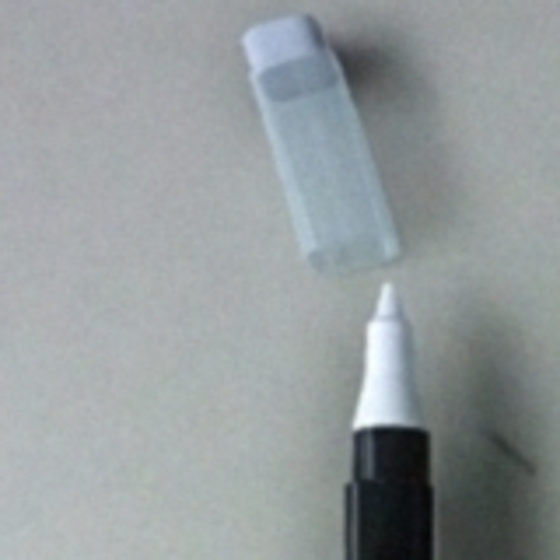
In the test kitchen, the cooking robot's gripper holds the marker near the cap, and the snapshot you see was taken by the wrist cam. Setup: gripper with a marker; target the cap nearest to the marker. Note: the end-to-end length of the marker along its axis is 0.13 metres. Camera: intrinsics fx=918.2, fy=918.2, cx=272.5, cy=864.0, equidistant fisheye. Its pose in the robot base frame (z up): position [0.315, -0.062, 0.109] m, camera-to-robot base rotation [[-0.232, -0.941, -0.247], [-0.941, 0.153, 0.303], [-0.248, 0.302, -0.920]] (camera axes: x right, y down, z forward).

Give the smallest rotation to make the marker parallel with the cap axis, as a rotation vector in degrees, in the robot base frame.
[0, -2, 14]
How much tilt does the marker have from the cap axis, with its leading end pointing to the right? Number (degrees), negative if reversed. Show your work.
Leading end at (389, 281)
20 mm back along its center line: (391, 455)
If it were straight, that would be at (436, 451)
The difference has a component of 44.2 px to the left
At about 9.41 px/mm, that's 44.2 / 9.41 = 4.7 mm
Its back end leans asin(4.7 / 20) = 14° that way, so its leading end points to the right
Answer: +14
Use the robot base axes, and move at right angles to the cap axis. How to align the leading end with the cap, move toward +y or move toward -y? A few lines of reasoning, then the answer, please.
Move to the right ≈ -3.0 mm, along [0.00, -1.00, -0.06]
Move away from the viewer ≈ 4.0 mm, along [0.01, 0.06, -1.00]
y: -3.0 × -1.0 + 4.0 × 0.06 = 3.2 mm
Answer: +y
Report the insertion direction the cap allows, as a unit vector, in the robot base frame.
[1.00, 0.00, 0.01]
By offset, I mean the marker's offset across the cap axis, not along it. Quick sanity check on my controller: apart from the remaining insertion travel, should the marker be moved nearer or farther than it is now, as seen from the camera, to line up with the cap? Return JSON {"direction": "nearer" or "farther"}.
{"direction": "farther"}
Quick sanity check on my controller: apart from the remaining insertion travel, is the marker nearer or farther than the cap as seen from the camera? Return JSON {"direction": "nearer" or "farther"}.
{"direction": "nearer"}
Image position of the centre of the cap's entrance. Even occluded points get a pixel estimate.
(353, 255)
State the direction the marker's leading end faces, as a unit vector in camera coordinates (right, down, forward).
[0.00, -0.96, -0.29]
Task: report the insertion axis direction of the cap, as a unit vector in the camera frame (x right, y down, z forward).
[-0.23, -0.94, -0.25]
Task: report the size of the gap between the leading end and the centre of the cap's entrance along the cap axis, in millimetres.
5.6
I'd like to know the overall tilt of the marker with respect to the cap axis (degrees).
14
